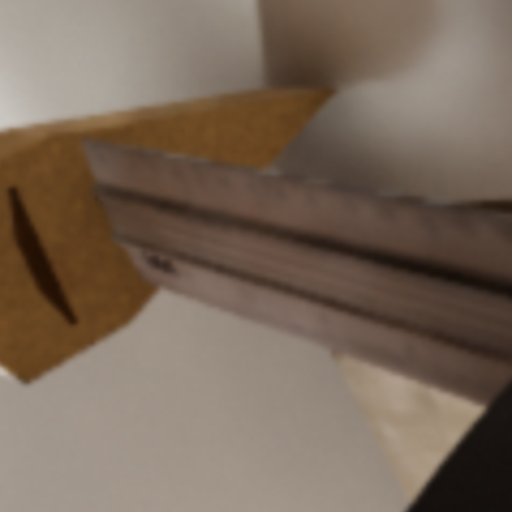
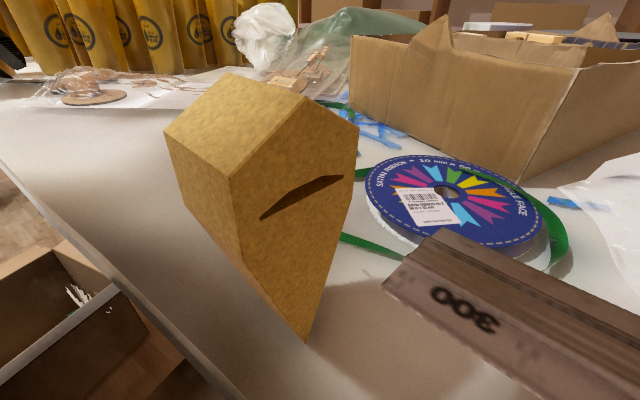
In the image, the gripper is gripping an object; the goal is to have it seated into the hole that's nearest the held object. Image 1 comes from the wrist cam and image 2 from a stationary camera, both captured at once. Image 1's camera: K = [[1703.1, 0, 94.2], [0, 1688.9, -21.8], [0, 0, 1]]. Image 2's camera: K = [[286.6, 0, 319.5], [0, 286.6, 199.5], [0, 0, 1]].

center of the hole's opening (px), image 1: (36, 259)
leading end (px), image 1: (109, 212)
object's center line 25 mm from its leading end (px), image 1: (158, 226)
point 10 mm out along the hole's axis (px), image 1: (54, 264)
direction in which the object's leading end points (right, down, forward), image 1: [-0.36, 0.03, 0.93]
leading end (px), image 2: (415, 250)
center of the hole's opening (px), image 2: (306, 190)
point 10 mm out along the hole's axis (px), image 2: (331, 204)
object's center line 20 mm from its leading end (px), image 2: (496, 294)
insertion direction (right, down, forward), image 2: [-0.71, -0.42, 0.57]
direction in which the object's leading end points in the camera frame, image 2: [-0.70, -0.38, 0.61]
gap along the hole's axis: 31.8 mm
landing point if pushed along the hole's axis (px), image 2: (328, 200)
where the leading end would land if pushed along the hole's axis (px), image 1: (49, 202)
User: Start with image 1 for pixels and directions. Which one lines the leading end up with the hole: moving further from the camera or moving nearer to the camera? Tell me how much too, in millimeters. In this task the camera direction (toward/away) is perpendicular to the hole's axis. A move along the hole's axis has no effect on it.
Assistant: 0.2 mm nearer
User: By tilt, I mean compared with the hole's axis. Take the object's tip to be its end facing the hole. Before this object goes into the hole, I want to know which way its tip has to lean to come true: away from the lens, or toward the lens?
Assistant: Toward the lens
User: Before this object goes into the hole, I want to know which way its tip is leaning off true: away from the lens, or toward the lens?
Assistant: Away from the lens
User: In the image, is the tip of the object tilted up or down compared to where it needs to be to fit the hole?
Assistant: up
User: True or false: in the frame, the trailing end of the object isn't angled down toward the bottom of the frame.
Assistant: False
